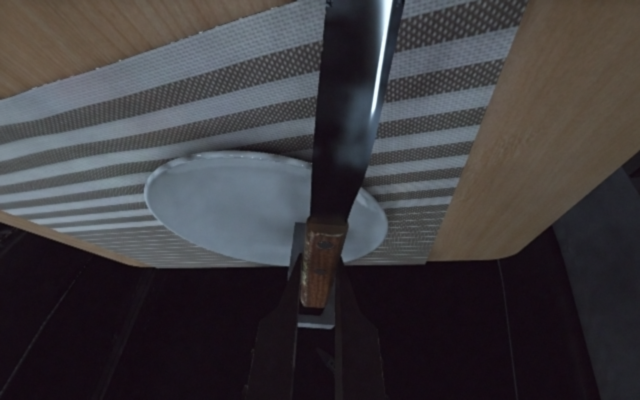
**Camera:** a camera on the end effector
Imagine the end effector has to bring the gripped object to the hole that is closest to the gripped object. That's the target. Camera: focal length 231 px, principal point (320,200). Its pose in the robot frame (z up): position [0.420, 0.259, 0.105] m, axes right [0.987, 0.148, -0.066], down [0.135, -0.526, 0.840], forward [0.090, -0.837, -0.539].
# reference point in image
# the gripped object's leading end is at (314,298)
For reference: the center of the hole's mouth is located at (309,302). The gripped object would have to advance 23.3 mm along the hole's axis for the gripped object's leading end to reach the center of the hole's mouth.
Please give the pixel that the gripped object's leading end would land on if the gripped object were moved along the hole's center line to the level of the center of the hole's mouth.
(313,303)
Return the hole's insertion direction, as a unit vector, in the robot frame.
[0.10, -0.99, 0.00]
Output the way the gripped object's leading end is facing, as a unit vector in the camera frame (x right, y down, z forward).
[-0.07, 0.62, 0.78]
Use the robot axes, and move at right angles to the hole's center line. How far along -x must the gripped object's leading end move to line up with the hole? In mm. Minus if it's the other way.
3.4
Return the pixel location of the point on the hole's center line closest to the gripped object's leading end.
(309,297)
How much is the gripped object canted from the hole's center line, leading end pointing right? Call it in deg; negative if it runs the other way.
-1
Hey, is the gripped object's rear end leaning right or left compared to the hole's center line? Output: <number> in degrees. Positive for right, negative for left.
1
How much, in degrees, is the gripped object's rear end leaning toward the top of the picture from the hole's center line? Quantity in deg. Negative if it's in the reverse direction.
6
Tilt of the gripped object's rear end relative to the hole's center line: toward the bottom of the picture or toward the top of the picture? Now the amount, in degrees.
6° up
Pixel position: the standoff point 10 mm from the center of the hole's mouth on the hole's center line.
(309,300)
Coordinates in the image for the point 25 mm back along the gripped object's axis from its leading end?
(316,286)
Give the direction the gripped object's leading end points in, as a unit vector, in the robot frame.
[0.09, -0.99, 0.10]
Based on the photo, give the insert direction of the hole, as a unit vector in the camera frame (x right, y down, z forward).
[-0.05, 0.54, 0.84]
